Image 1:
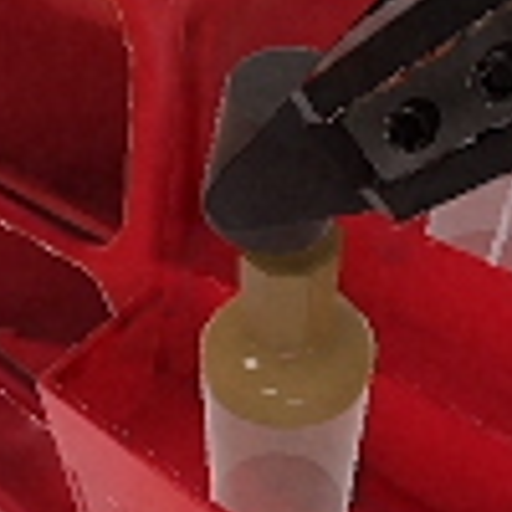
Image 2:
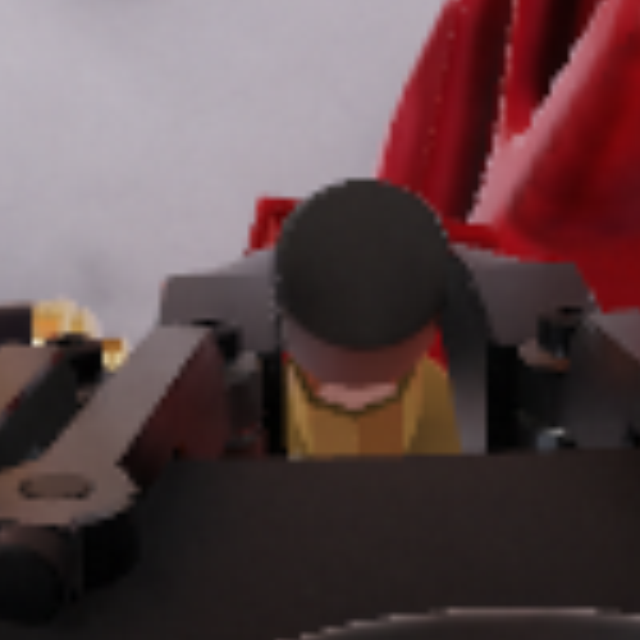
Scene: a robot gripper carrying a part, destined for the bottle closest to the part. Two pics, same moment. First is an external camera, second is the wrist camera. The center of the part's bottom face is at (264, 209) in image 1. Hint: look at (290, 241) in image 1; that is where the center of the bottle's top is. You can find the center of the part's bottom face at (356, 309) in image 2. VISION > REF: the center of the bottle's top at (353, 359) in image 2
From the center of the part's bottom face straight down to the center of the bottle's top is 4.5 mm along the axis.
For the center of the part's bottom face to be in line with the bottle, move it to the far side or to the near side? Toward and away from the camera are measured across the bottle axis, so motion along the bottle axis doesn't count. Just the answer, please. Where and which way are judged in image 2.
Near side
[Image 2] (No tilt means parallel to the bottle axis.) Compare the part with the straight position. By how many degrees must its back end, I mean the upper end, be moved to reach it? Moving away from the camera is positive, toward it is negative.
+13°
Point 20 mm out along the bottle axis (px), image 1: (295, 138)
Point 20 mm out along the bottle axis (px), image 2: (348, 289)
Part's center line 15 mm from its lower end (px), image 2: (361, 279)
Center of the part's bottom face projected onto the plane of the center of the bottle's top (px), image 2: (357, 324)
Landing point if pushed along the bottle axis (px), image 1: (264, 230)
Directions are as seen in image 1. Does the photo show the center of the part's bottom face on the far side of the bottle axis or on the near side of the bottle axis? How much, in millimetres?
Far side, 3.0 mm
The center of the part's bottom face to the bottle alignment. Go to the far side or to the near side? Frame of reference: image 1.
Near side
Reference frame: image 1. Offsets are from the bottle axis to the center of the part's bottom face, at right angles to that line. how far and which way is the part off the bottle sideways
4.4 mm left
